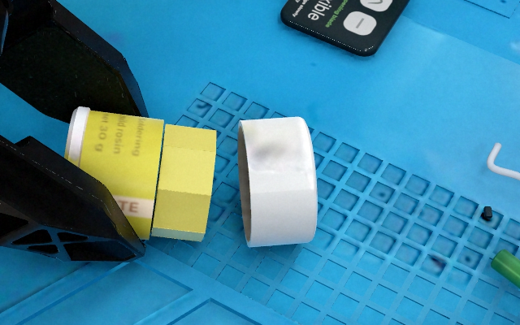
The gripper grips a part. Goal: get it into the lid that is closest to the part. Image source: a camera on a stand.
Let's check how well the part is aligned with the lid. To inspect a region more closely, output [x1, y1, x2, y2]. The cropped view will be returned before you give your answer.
[30, 80, 260, 310]
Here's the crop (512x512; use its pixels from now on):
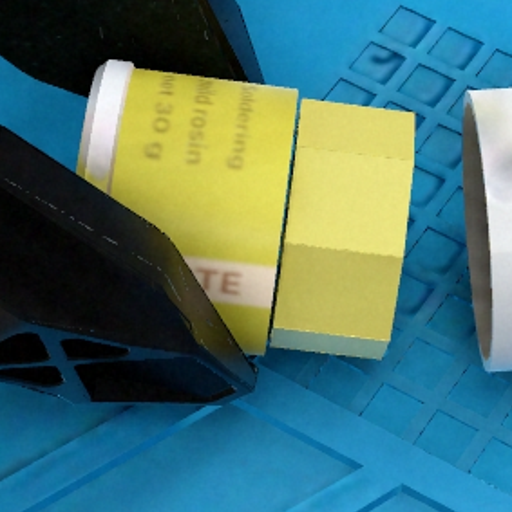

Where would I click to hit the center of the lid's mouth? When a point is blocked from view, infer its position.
(476, 231)

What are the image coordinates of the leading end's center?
(398, 237)

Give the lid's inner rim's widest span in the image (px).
260 px

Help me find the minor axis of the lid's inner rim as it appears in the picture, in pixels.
22 px

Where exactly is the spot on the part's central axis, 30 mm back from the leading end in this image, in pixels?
(151, 206)

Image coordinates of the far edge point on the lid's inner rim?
(466, 232)

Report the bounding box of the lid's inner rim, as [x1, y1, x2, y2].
[463, 101, 491, 360]

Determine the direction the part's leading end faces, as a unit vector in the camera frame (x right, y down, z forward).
[0.99, 0.13, 0.10]

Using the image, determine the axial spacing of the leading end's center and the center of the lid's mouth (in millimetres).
10 mm

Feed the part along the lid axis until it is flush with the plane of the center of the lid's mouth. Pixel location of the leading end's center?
(476, 231)

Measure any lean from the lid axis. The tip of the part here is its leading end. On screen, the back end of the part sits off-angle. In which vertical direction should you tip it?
Down

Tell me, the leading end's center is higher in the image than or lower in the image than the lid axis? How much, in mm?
0 mm

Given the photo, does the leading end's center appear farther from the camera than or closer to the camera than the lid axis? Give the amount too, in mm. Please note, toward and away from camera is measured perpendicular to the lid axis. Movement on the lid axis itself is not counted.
Unclear from this view: somewhere between 8 mm closer and 3 mm farther. I'd look again from closer, or from another side.

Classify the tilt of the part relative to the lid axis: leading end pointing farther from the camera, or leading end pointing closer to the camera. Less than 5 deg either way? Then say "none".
none
